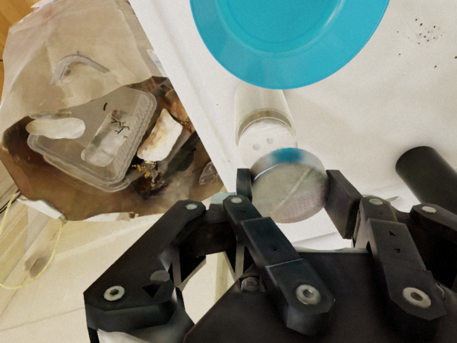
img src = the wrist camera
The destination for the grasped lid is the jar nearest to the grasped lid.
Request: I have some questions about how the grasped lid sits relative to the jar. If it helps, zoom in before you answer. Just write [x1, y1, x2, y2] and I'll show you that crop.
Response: [210, 90, 360, 240]
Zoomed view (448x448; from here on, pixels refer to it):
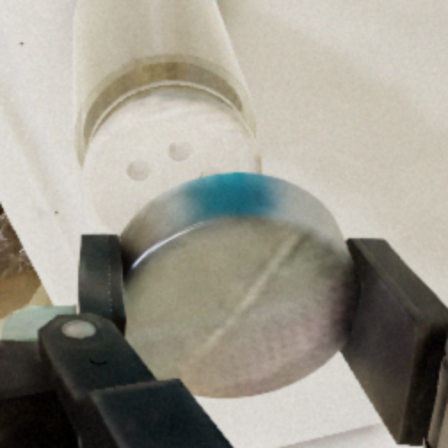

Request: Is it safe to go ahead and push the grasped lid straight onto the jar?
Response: Not yet. Shift the grasped lid 7 mm left and 4 mm towards the camera. Then guide it straight on.
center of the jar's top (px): (173, 184)
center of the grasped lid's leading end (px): (225, 267)
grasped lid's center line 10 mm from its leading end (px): (232, 302)
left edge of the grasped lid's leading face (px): (112, 288)
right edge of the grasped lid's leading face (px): (343, 245)
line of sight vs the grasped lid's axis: 40°
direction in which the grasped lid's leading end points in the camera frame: [0.02, -0.61, 0.79]
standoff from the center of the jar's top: 26 mm
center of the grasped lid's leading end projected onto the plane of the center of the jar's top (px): (208, 193)
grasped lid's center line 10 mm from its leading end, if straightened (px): (233, 301)
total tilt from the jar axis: 1°
